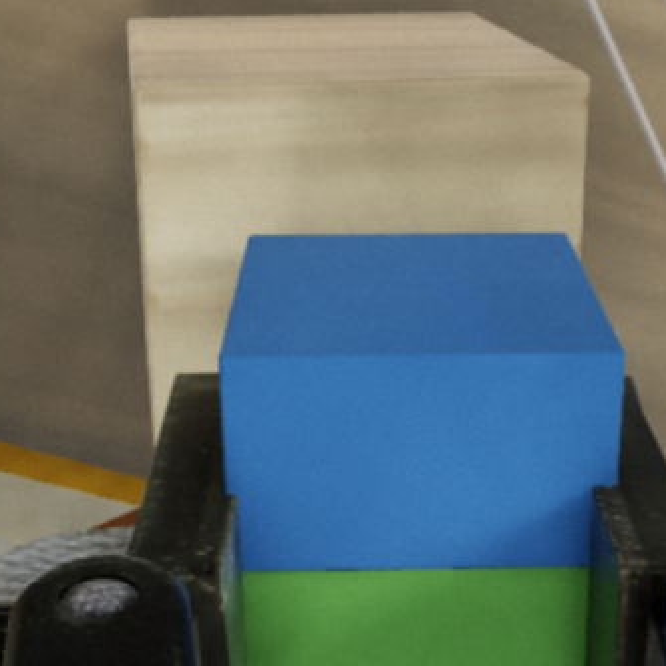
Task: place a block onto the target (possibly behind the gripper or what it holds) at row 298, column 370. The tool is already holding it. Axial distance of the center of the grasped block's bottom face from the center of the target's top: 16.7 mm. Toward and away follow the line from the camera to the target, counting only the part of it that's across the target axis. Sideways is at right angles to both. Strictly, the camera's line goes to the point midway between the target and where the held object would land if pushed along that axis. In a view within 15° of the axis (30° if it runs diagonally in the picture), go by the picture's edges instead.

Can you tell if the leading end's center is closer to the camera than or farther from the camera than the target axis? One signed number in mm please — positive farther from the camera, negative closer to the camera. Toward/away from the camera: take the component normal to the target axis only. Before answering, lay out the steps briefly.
Leading end at (406, 414), target at (370, 298)
Gap along the axis ≈ 16.7 mm
Pushed straight on, it lands at (377, 356)
Its miss has a component of 54.9 px farther from the camera
Scale that way ≈ 7.91 px/mm
Offset = 54.9 / 7.91 = 6.9 mm
Answer: +6.9
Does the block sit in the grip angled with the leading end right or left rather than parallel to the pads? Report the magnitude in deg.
left, 1°
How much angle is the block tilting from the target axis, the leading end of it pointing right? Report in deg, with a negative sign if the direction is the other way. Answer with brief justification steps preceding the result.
Leading end at (406, 414)
30 mm back along its center line: (420, 565)
If it were straight, that would be at (479, 559)
The difference has a component of 55.1 px left
At about 11.8 px/mm, that's 55.1 / 11.8 = 4.7 mm
Its rear end leans asin(4.7 / 30) = 9° that way, so its leading end points right
Answer: +9
